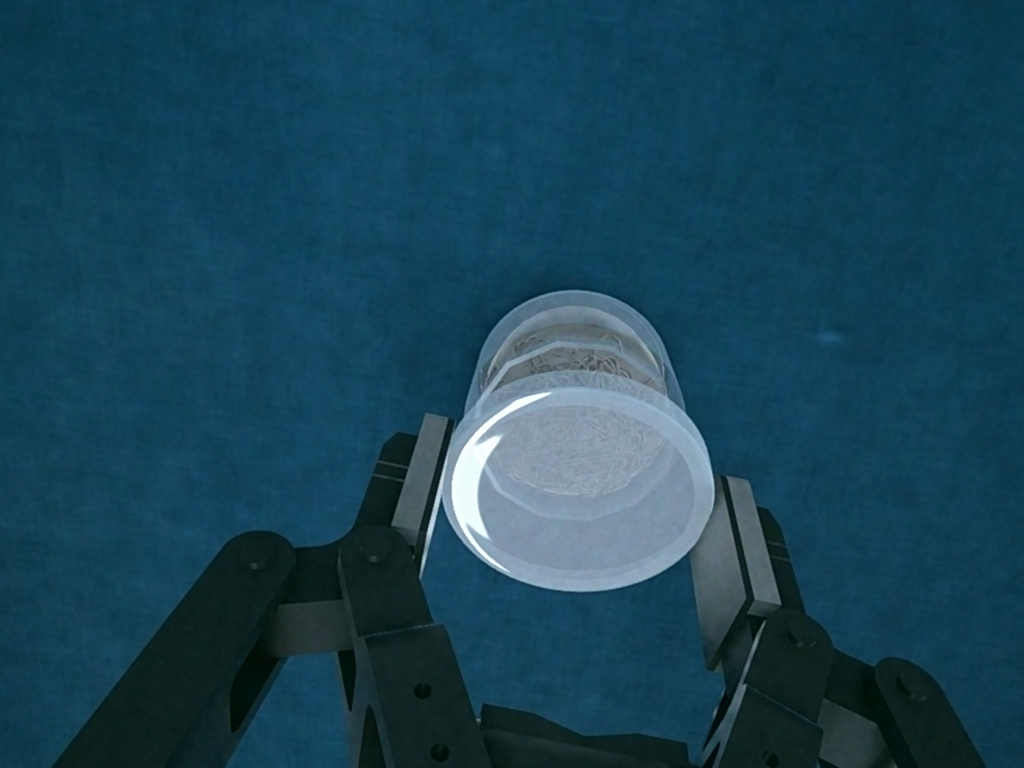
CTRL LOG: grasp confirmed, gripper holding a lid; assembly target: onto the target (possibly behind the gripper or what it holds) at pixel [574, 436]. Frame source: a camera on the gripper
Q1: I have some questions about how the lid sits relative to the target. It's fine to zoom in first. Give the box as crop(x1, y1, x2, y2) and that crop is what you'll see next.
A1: crop(290, 130, 810, 650)
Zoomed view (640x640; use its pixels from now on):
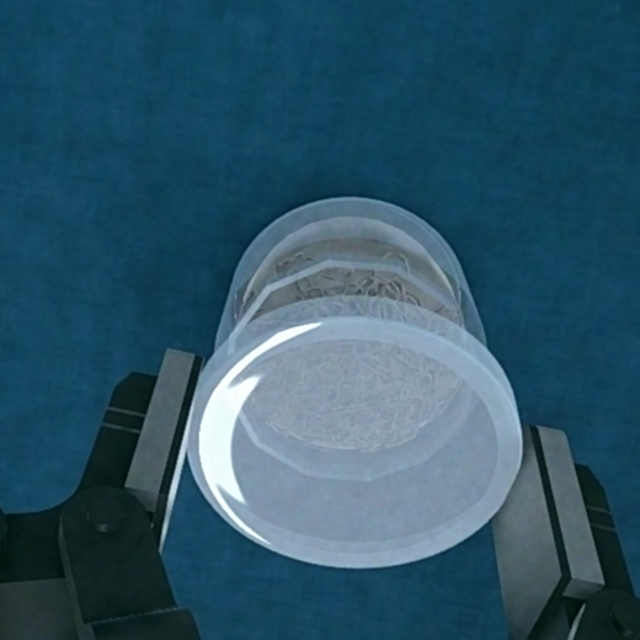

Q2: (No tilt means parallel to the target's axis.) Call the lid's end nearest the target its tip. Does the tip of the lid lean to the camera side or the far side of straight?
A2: It leans to the camera side, by 9°.

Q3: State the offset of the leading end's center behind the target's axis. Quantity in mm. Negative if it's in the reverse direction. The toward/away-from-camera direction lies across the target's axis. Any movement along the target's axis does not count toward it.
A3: -2.6

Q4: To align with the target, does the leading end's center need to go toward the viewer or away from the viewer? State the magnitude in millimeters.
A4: Away, 2.6 mm

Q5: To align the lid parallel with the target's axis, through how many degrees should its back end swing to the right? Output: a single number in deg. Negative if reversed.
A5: 2

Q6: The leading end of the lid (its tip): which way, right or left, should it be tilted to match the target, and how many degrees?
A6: Left, 2°
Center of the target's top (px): (349, 376)
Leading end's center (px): (351, 430)
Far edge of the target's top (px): (353, 482)
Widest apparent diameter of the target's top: 251 px
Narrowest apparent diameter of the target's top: 220 px
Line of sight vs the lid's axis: 41 degrees
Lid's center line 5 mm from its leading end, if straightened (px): (352, 445)
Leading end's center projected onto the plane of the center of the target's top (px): (349, 365)
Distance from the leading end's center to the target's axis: 2.6 mm
